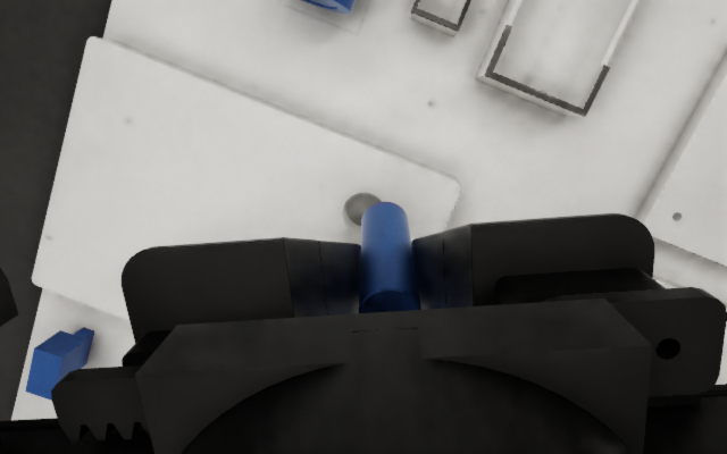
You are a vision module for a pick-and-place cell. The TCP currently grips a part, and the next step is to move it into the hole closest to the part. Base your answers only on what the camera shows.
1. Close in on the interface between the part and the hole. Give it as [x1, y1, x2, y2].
[290, 130, 500, 340]
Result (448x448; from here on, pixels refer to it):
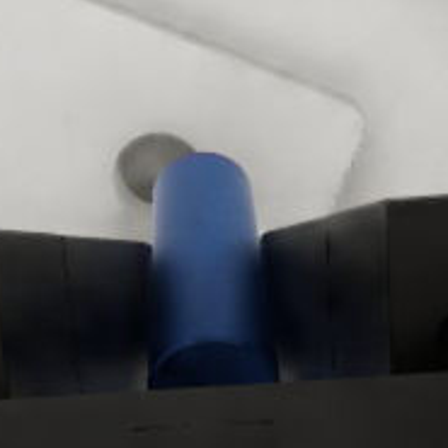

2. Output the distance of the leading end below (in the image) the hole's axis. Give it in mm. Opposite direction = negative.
-2

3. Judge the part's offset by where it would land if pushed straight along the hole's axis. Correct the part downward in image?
Yes

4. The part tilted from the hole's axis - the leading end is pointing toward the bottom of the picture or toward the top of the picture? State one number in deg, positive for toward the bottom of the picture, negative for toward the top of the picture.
-15.0

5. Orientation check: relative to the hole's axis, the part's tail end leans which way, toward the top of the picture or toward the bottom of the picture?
Down

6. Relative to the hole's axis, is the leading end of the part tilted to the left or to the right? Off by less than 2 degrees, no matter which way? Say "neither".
neither
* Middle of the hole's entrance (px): (158, 178)
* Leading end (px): (202, 194)
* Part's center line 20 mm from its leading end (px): (204, 259)
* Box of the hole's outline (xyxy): [112, 133, 204, 223]
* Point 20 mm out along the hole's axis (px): (151, 204)
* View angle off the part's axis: 28.0 degrees
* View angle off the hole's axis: 12.5 degrees
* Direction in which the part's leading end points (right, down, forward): [0.02, -0.48, 0.88]
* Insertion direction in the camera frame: [0.05, -0.24, 0.97]
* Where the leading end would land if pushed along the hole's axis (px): (204, 168)
